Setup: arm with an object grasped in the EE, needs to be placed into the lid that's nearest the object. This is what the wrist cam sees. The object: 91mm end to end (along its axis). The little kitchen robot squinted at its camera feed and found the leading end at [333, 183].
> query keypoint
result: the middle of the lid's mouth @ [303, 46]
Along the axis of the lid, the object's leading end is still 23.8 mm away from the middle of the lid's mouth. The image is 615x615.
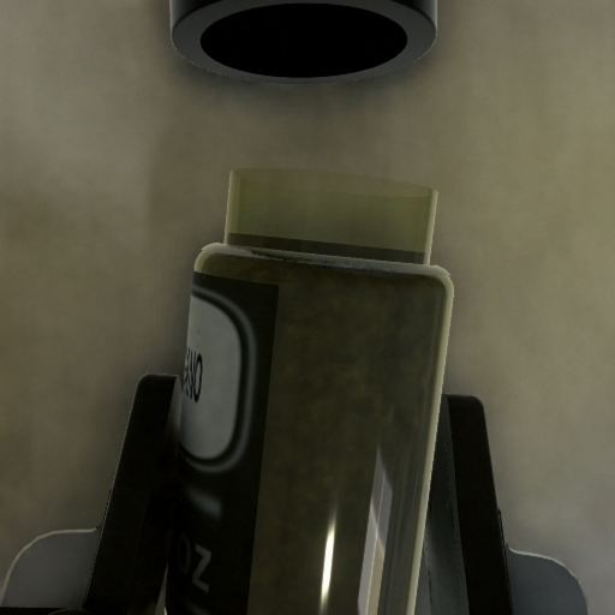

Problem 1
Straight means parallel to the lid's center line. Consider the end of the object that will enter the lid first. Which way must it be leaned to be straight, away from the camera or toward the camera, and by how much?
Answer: Away from the camera, 2.8°

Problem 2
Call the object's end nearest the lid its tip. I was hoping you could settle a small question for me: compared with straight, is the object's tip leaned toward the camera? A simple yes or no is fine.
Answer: Yes

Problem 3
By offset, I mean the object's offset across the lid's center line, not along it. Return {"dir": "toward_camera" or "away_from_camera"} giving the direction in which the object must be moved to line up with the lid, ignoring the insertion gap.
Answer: {"dir": "away_from_camera"}

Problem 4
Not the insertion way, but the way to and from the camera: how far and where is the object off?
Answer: 3.0 mm too close to the camera

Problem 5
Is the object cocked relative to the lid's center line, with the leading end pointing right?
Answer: yes

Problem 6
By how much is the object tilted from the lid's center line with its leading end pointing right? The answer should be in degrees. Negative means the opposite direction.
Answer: 6.6
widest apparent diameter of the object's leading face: 208 px
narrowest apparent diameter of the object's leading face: 20 px
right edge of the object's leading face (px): [436, 194]
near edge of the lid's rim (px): [300, 2]
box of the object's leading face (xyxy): [230, 167, 437, 196]
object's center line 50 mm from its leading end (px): [303, 471]
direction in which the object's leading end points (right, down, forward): [0.10, -0.99, -0.10]
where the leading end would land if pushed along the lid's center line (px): [332, 39]
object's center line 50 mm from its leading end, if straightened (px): [336, 478]
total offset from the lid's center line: 5.6 mm
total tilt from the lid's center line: 7.1°
